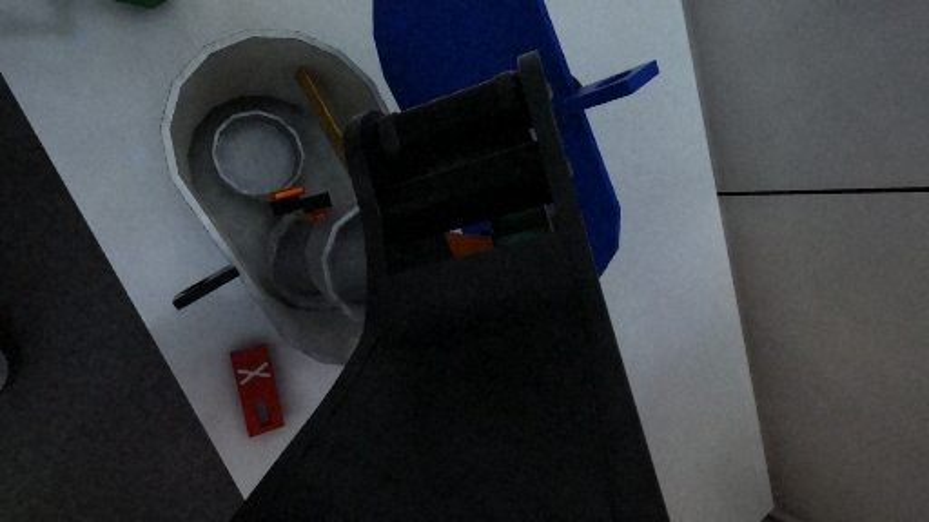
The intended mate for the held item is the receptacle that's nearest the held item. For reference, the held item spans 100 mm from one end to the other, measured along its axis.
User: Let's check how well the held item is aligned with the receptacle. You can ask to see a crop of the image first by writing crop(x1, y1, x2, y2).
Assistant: crop(270, 150, 470, 350)
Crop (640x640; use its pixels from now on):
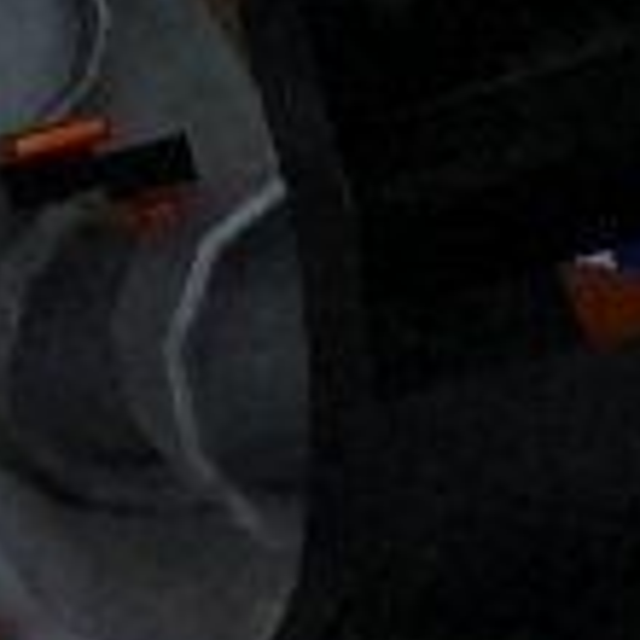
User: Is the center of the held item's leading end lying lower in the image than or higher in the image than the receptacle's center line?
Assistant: Higher
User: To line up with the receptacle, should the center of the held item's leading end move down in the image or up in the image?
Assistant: Down
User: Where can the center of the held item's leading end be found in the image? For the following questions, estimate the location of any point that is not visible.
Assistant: [295, 335]
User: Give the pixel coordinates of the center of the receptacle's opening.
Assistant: [174, 357]
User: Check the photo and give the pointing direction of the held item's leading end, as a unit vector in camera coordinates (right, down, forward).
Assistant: [-0.45, -0.09, 0.89]
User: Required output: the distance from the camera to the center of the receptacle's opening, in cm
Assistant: 28.3 cm
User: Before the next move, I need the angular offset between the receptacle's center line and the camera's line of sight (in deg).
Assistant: 13
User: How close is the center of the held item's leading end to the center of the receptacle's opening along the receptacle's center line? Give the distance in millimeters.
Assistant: Can't tell exactly when looking along the axis: roughly 69 to 98 mm. A side view would help.
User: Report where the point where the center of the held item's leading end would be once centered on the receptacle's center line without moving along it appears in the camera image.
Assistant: [286, 416]
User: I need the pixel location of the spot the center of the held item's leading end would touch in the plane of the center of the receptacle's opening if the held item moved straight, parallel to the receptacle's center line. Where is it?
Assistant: [180, 295]
